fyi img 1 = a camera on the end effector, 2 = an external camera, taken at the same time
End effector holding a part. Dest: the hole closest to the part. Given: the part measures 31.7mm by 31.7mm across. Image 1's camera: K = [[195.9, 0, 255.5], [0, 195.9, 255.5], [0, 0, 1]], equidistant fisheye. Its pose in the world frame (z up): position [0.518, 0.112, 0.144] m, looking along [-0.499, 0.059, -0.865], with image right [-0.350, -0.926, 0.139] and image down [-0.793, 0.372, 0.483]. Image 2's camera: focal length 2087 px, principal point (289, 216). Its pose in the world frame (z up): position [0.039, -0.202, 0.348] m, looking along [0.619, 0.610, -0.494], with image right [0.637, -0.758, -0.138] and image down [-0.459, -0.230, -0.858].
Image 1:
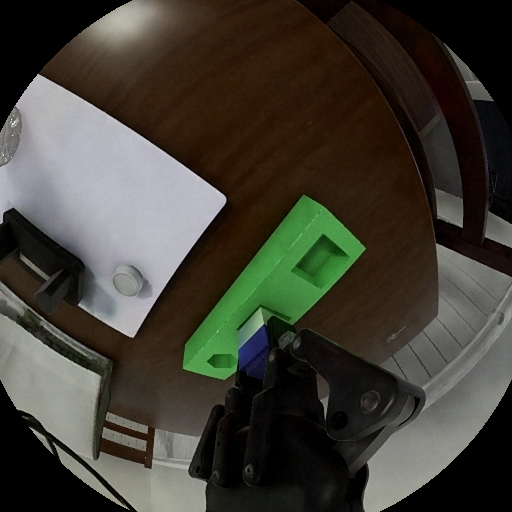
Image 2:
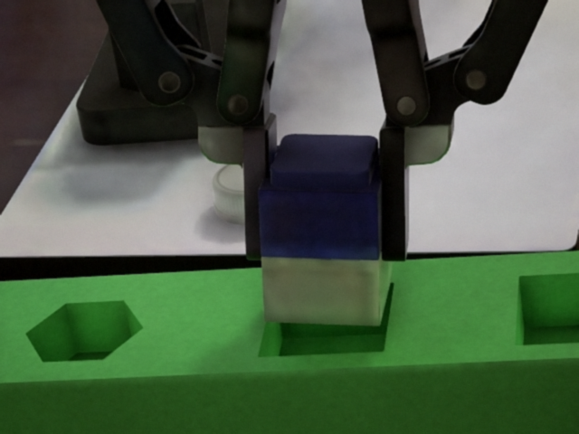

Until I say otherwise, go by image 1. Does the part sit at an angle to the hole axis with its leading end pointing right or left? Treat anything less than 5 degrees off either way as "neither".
neither

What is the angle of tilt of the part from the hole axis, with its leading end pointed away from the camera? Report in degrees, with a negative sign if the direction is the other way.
8

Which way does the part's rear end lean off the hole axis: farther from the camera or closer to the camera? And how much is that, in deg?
Closer, 8 degrees

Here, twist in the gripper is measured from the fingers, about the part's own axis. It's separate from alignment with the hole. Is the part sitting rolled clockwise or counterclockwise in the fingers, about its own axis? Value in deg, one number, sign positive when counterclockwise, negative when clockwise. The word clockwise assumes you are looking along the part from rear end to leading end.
-2

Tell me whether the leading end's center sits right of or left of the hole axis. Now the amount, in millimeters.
Left, 1 mm

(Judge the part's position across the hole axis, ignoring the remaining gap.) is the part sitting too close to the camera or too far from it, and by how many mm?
too close to the camera, 2 mm

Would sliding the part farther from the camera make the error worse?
No

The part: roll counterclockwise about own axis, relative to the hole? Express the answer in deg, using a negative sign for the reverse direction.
-1

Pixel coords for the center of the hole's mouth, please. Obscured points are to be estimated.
(264, 324)

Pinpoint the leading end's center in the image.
(264, 327)

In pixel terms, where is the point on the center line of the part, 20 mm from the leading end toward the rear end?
(267, 345)

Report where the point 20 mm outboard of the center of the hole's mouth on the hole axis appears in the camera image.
(268, 343)

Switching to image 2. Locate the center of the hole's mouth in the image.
(327, 319)

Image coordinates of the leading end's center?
(329, 298)

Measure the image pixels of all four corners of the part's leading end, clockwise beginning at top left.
(281, 271), (392, 275), (380, 326), (263, 322)

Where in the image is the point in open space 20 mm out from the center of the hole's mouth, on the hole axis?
(317, 257)

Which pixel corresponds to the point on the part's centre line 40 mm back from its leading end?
(325, 165)

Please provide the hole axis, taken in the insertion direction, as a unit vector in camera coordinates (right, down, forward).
[0.14, 0.86, 0.49]

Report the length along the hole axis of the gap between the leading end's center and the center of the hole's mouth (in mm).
5 mm

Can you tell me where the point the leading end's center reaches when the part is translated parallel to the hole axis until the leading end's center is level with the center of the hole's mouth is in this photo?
(332, 314)

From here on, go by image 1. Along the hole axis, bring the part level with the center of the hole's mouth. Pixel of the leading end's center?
(263, 322)

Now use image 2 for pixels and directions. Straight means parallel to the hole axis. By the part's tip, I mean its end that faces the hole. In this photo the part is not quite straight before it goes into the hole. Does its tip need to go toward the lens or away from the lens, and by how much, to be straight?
Away from the lens, 5°

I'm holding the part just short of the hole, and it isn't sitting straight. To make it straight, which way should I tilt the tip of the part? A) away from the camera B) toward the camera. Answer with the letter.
A
